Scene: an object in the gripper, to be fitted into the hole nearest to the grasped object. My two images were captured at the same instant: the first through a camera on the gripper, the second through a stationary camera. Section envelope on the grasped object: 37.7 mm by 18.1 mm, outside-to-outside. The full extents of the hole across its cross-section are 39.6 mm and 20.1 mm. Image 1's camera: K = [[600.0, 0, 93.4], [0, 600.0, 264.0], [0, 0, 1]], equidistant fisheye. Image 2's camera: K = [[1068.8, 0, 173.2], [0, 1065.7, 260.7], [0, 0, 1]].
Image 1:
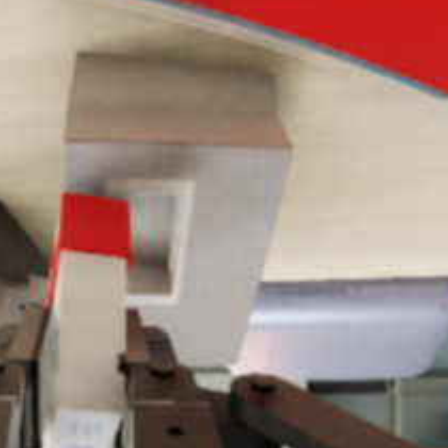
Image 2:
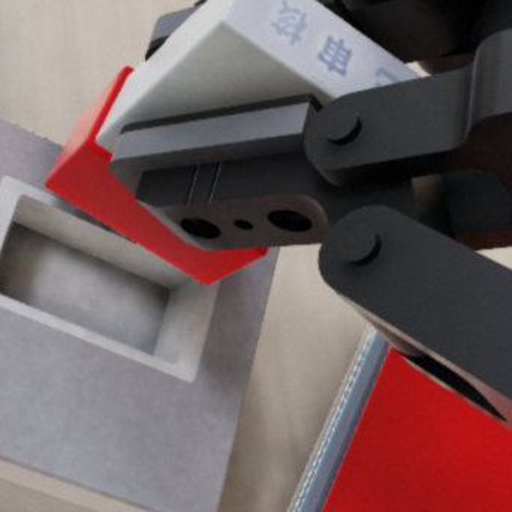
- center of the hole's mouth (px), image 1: [145, 247]
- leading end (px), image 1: [85, 248]
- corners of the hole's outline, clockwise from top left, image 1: [112, 191], [186, 192], [172, 295], [108, 294]
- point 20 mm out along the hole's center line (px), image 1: [149, 295]
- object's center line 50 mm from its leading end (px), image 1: [81, 394]
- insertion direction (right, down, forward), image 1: [0.00, -0.67, 0.74]
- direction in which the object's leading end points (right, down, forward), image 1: [0.01, -0.68, 0.73]
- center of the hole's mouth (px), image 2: [100, 280]
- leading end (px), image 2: [145, 200]
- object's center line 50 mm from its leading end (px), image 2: [278, 96]
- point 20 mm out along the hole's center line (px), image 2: [143, 252]
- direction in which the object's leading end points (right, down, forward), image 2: [-0.43, 0.27, 0.86]
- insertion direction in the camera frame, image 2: [-0.44, 0.26, 0.86]
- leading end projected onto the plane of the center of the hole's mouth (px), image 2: [136, 206]
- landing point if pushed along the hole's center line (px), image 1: [85, 239]
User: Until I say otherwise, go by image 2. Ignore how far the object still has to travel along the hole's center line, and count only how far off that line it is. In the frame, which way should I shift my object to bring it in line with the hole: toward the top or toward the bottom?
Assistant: bottom
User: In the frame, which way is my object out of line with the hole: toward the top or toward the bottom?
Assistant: top
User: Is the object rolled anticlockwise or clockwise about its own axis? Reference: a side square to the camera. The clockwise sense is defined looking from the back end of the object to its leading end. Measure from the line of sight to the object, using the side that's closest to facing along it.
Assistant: anticlockwise
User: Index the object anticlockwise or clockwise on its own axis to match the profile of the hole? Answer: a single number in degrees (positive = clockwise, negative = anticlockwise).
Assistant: -9
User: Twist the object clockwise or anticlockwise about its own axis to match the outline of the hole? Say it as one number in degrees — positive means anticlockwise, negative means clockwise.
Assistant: +9
